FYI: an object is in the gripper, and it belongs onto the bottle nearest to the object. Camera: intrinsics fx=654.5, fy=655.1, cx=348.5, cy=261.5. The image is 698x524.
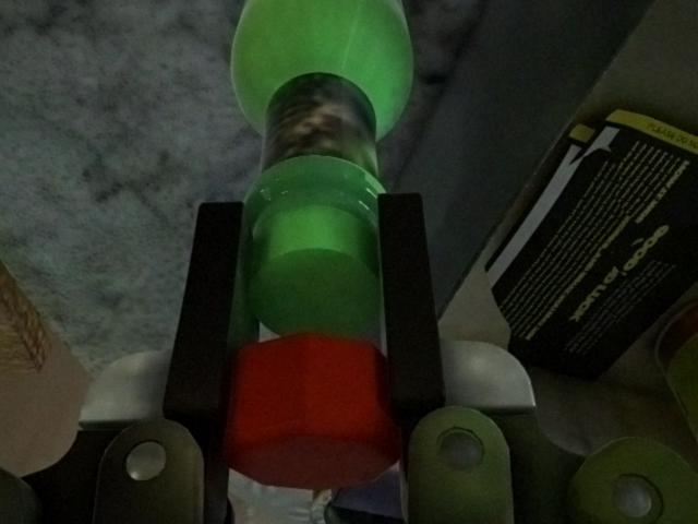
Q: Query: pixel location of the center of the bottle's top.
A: (315, 299)

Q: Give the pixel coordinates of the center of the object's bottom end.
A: (313, 374)

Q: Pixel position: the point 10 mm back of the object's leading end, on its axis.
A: (312, 440)

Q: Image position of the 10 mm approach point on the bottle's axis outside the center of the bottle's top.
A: (314, 345)

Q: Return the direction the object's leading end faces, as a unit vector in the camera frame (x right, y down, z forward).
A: [-0.02, -0.80, 0.59]

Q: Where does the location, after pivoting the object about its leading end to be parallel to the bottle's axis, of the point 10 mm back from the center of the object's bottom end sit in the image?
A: (311, 431)

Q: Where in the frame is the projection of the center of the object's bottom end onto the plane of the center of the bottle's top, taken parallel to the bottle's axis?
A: (315, 300)

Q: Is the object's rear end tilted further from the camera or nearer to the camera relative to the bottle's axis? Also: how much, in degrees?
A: 14° further

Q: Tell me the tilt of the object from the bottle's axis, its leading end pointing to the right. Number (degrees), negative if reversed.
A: -1

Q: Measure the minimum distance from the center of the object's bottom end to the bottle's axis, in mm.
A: 0.2
